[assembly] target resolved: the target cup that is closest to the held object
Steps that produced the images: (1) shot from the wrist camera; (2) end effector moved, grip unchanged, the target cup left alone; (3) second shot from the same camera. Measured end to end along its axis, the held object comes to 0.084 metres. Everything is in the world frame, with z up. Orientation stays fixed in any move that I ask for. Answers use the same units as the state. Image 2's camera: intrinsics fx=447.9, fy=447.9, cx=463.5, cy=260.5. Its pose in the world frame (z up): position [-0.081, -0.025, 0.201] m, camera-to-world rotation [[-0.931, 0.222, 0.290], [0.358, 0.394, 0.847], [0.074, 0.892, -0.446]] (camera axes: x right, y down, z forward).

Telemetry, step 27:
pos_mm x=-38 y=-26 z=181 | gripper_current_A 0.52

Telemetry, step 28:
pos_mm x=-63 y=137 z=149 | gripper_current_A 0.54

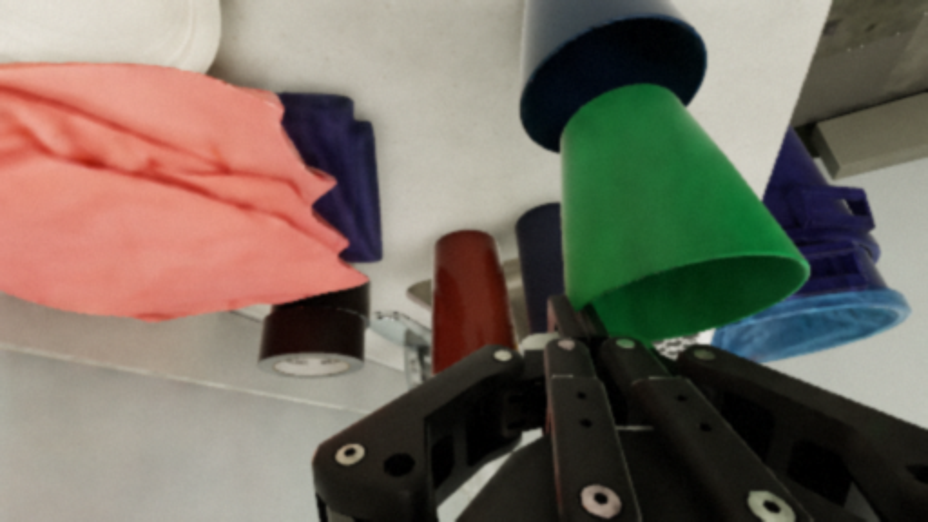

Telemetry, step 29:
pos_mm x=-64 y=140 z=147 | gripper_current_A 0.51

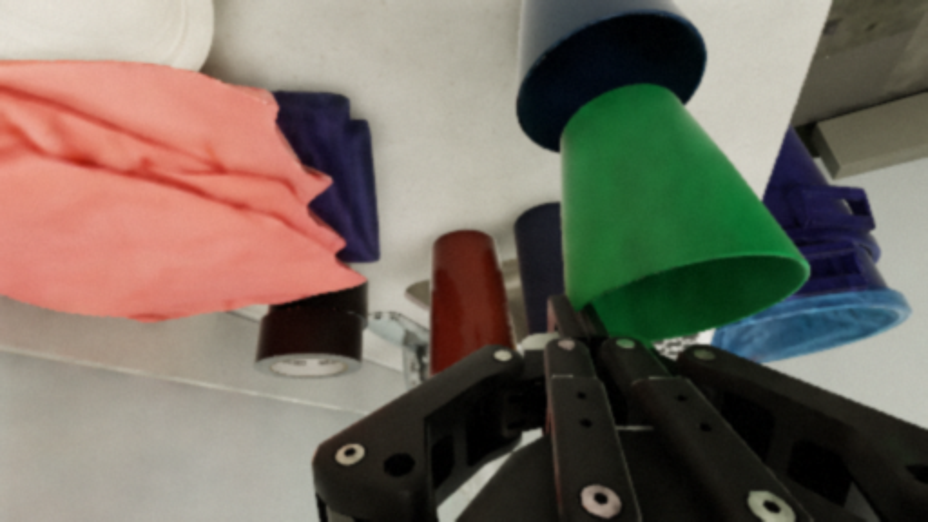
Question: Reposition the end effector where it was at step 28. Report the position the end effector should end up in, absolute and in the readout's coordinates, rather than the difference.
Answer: x=-63 y=137 z=149
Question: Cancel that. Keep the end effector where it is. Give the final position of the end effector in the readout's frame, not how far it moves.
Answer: x=-64 y=140 z=147
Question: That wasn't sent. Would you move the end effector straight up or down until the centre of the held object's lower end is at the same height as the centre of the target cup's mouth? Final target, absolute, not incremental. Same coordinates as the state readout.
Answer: x=-64 y=140 z=133
